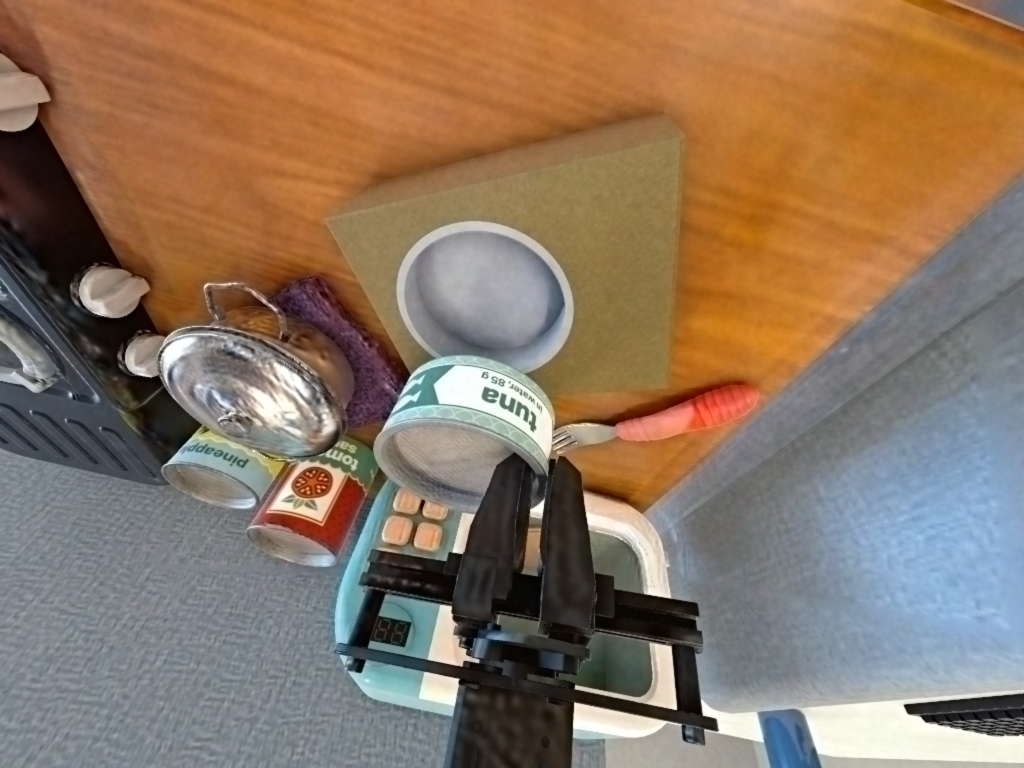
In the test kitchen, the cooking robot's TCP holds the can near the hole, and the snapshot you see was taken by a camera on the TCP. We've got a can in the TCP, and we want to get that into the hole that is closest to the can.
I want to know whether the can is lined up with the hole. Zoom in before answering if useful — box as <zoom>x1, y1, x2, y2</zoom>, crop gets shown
<zoom>360, 170, 740, 550</zoom>
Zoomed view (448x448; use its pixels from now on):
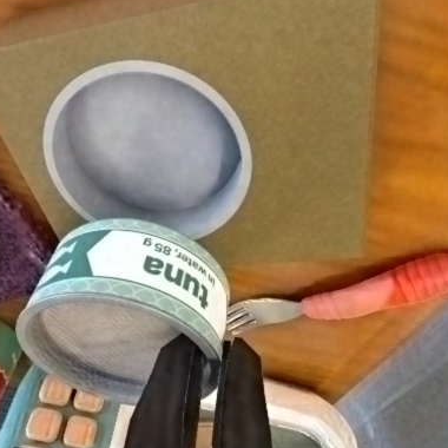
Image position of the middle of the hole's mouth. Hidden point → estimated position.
(146, 167)
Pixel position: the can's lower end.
(141, 283)
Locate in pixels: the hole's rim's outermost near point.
(169, 76)
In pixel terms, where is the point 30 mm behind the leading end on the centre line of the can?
(119, 356)
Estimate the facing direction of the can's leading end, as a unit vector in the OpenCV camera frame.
[0.18, -0.72, 0.67]
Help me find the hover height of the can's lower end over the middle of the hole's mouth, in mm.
27.8 mm
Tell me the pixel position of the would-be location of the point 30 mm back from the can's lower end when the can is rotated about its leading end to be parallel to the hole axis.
(122, 354)
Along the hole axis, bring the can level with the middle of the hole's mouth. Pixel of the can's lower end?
(154, 232)
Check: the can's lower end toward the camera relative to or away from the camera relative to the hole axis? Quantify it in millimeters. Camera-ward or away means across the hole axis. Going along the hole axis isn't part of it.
away, 29.2 mm
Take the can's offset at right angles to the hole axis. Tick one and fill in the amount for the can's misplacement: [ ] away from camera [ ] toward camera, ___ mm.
Away from camera, 29.2 mm
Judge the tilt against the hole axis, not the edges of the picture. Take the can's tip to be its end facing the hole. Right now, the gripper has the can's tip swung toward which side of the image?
Right
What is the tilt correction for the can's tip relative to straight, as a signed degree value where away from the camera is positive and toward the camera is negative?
+3.3°
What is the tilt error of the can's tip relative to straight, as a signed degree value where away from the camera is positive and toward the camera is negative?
-3.3°
